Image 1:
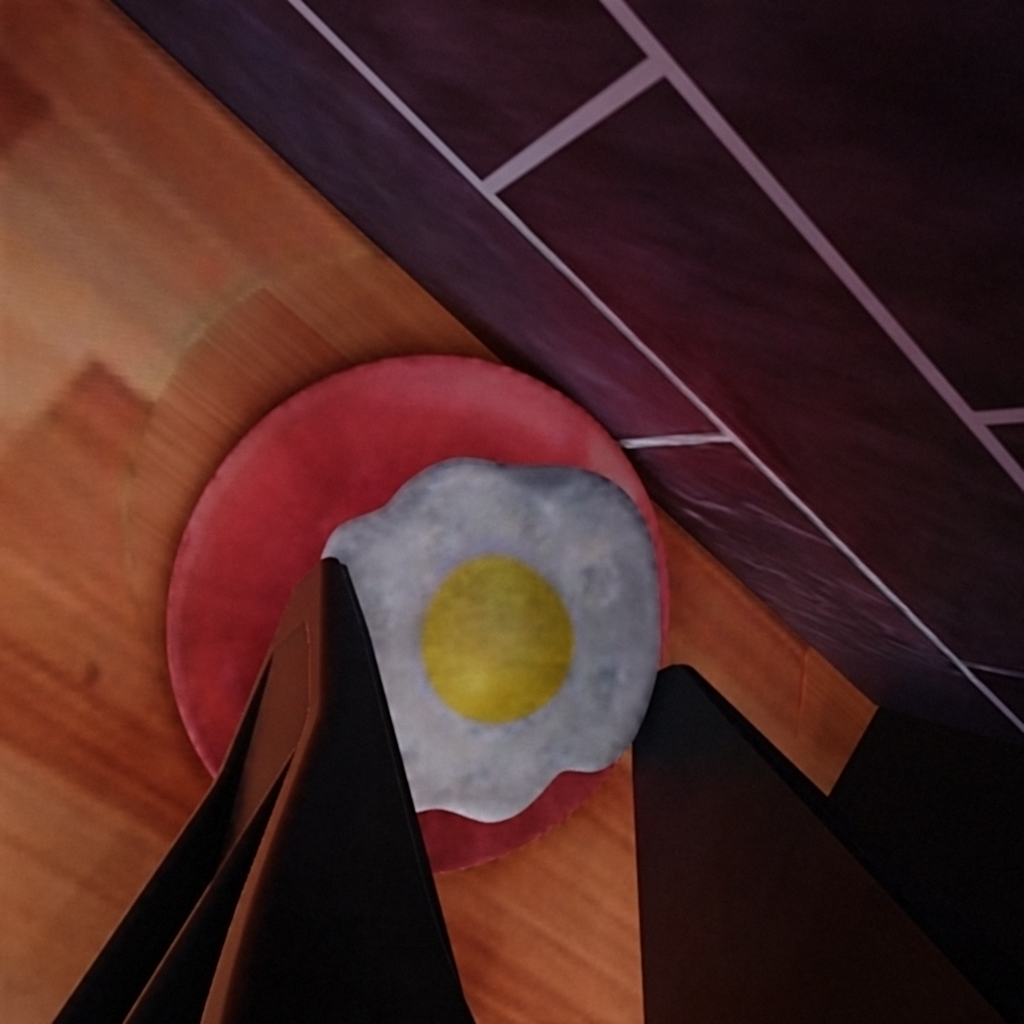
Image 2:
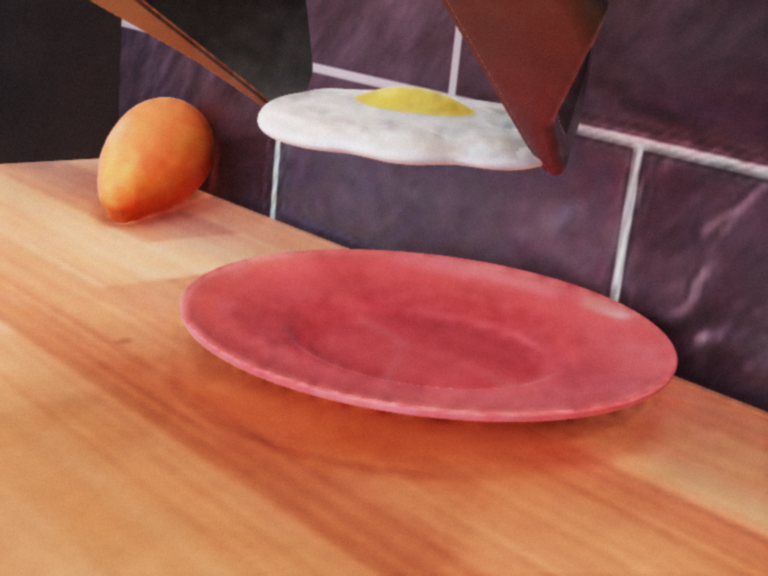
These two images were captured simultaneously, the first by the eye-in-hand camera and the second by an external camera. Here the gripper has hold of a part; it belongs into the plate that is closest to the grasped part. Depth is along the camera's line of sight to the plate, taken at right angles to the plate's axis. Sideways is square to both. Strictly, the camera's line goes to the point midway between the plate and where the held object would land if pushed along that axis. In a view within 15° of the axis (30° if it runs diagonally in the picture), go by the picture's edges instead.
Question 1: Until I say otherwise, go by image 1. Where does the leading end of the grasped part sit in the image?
(484, 634)
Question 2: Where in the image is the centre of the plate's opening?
(451, 620)
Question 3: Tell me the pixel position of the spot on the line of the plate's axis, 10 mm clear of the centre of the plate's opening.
(472, 628)
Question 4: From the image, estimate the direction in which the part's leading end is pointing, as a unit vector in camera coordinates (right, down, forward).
[-0.41, -0.05, 0.91]
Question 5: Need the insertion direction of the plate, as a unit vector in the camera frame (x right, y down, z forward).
[-0.41, -0.03, 0.91]
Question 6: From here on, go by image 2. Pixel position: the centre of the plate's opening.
(431, 319)
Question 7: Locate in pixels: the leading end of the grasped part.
(412, 140)
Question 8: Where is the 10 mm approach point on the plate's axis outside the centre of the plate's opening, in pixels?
(437, 270)
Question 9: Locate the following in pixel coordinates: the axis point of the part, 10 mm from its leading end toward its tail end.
(418, 88)
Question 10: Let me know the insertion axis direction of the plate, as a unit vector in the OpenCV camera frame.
[-0.10, 0.95, 0.29]
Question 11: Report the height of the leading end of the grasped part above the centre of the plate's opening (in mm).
34 mm
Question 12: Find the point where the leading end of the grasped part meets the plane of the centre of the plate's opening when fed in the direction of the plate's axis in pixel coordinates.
(395, 309)
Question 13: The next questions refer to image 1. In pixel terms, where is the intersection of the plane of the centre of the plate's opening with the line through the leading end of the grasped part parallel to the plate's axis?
(410, 606)
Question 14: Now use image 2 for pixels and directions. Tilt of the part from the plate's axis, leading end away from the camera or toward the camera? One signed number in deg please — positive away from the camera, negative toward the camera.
1
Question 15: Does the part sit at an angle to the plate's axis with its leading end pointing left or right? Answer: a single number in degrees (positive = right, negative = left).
0
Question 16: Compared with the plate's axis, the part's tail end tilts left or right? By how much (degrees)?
0°
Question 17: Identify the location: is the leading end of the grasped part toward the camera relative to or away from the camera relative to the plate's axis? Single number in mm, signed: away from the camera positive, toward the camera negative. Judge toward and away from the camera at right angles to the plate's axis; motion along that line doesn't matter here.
4
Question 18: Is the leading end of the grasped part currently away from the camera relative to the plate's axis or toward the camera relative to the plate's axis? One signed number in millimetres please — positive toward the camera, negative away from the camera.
-4
